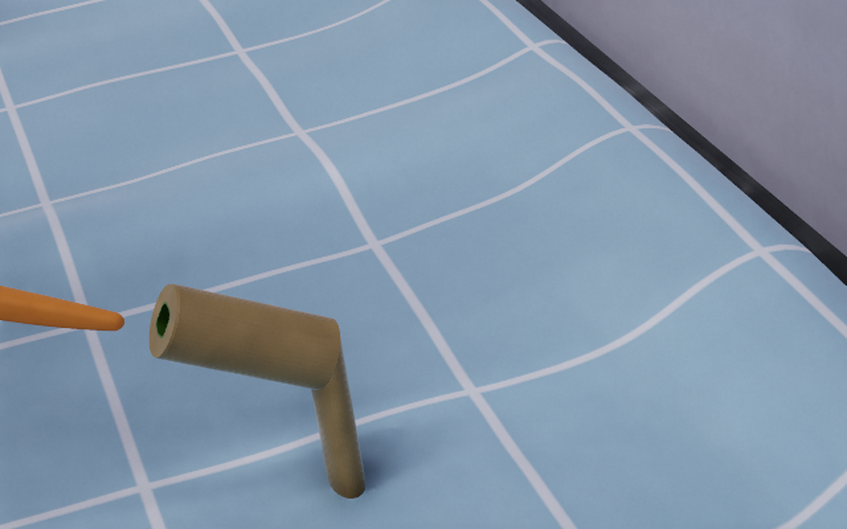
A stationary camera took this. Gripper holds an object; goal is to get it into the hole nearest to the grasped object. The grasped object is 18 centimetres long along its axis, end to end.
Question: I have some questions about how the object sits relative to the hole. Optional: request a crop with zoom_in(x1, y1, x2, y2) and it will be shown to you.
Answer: zoom_in(0, 250, 230, 480)
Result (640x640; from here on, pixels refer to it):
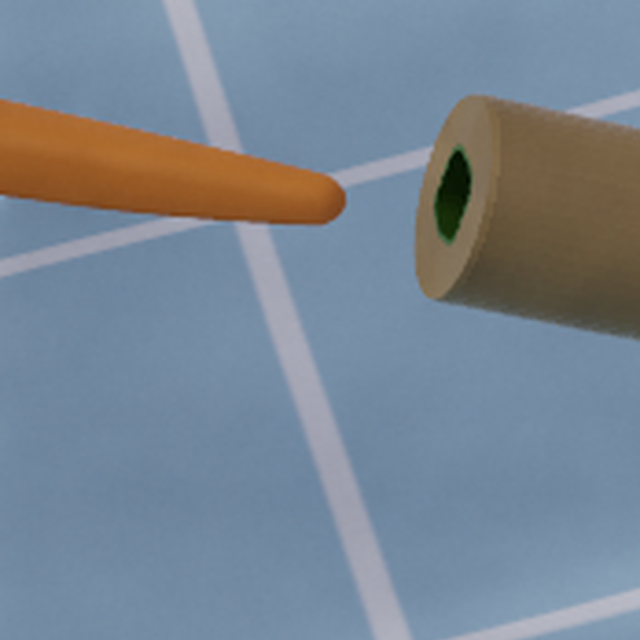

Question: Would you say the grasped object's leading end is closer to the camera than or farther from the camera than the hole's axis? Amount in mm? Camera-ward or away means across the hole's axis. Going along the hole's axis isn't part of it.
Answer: 1.2 mm farther

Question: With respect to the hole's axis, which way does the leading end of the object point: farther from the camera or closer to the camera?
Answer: closer

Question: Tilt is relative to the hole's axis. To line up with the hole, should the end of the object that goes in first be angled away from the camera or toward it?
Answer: away

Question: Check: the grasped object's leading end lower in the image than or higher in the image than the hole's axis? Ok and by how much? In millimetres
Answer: 2.3 mm lower
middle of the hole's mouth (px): (452, 196)
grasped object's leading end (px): (345, 205)
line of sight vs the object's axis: 84.3°
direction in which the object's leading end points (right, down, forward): [0.95, 0.18, 0.25]
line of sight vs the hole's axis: 71.7°
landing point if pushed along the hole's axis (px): (441, 224)
